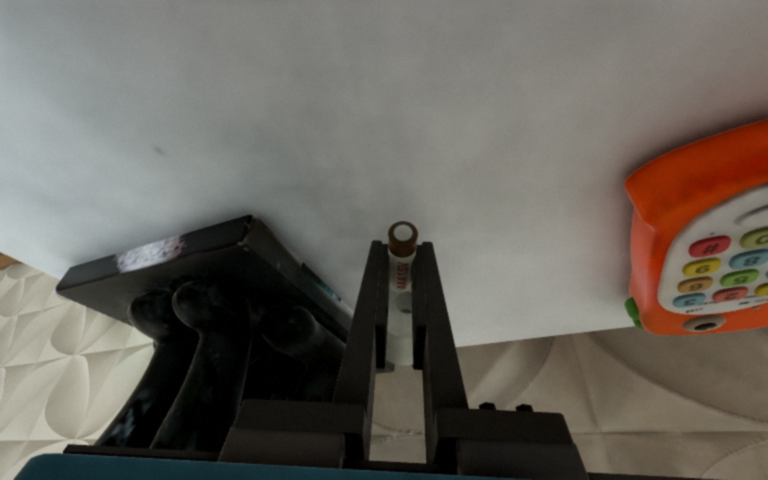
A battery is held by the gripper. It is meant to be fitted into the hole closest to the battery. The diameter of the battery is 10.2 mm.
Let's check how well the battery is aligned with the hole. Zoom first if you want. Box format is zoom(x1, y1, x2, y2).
zoom(350, 210, 490, 350)
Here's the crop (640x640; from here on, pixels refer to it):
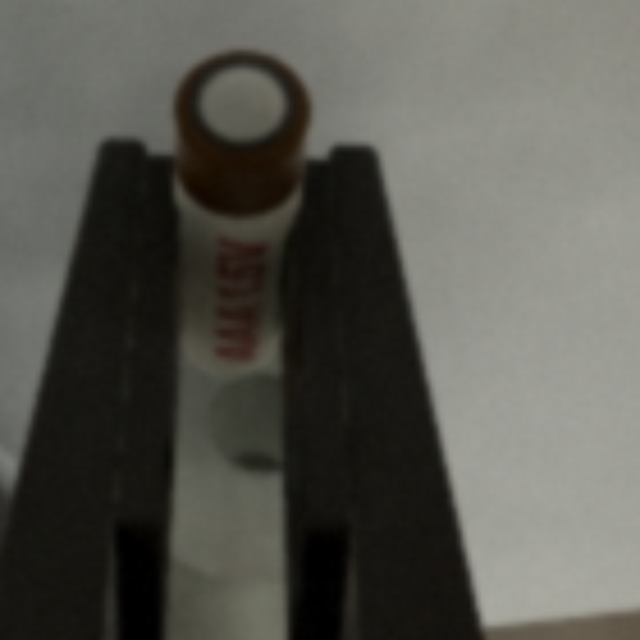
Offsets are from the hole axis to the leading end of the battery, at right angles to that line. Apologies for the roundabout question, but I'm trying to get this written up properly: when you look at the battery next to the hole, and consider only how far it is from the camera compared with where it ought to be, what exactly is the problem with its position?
It's too far from the camera
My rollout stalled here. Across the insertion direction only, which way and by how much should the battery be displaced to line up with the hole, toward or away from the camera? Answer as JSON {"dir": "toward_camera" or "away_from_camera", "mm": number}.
{"dir": "toward_camera", "mm": 3.4}
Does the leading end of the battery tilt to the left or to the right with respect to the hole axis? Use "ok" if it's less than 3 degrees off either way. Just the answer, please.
ok
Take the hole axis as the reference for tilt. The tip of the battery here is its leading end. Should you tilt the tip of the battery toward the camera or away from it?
toward
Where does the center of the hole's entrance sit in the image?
(262, 421)
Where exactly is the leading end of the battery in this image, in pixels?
(229, 328)
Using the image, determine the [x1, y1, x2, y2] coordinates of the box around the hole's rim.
[206, 372, 318, 472]
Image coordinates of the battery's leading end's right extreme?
(282, 334)
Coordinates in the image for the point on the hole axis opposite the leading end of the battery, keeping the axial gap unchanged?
(269, 364)
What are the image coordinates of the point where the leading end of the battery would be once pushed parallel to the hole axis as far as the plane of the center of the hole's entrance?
(225, 387)
